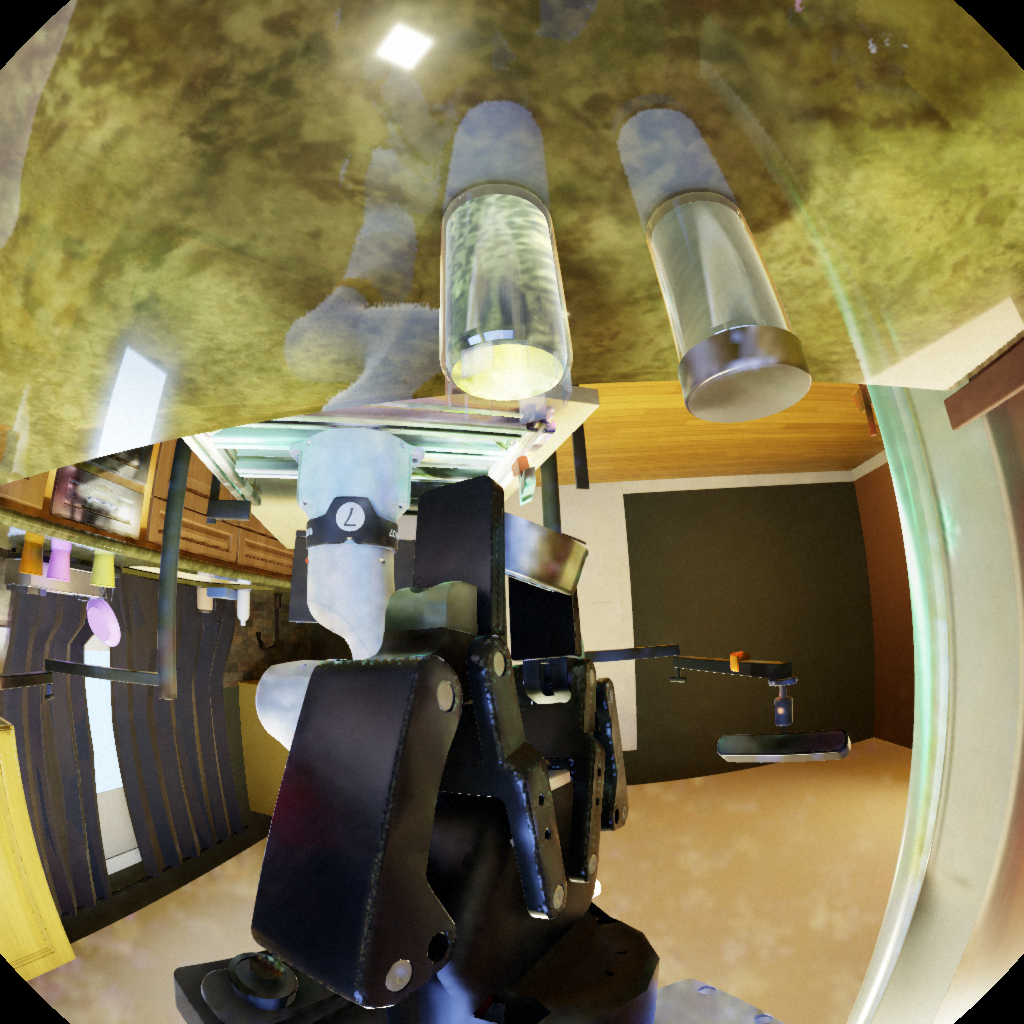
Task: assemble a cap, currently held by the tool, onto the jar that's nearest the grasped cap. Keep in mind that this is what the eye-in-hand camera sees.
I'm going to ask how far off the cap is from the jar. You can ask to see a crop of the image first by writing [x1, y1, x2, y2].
[360, 320, 640, 600]
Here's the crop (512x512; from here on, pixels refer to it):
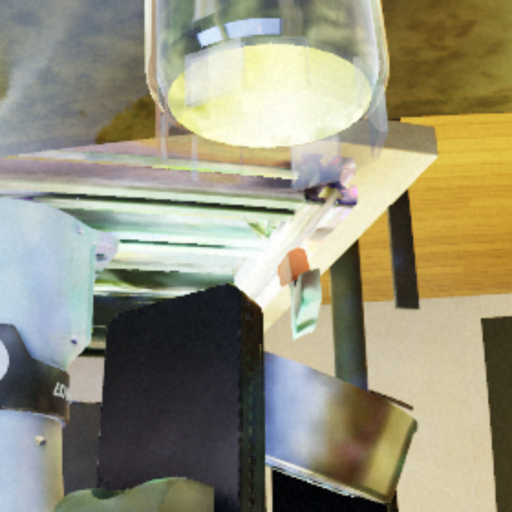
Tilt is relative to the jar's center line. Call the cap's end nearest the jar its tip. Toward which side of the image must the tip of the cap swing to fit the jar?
Left
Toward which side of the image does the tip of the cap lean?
Right
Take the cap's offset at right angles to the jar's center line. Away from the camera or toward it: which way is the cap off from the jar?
away
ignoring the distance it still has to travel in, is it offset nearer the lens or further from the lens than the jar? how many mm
further from the lens, 1.8 mm
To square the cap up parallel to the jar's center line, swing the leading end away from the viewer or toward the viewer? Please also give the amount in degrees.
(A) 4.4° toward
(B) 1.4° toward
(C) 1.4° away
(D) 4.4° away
D
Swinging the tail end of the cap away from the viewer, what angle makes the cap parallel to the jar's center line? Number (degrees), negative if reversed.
-4.4
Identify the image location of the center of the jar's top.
x=271, y=145
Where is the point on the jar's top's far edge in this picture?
x=273, y=192
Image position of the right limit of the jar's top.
x=388, y=142
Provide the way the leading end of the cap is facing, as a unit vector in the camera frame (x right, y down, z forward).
[0.34, -0.93, 0.15]
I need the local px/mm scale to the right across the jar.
5.9
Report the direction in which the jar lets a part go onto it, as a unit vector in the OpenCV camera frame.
[-0.04, -0.97, 0.24]
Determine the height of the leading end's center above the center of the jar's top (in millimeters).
39.8
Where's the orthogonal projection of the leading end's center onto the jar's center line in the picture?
x=280, y=376
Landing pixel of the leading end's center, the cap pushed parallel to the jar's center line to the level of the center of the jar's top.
x=272, y=149
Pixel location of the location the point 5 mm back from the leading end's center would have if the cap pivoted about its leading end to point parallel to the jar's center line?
x=282, y=409
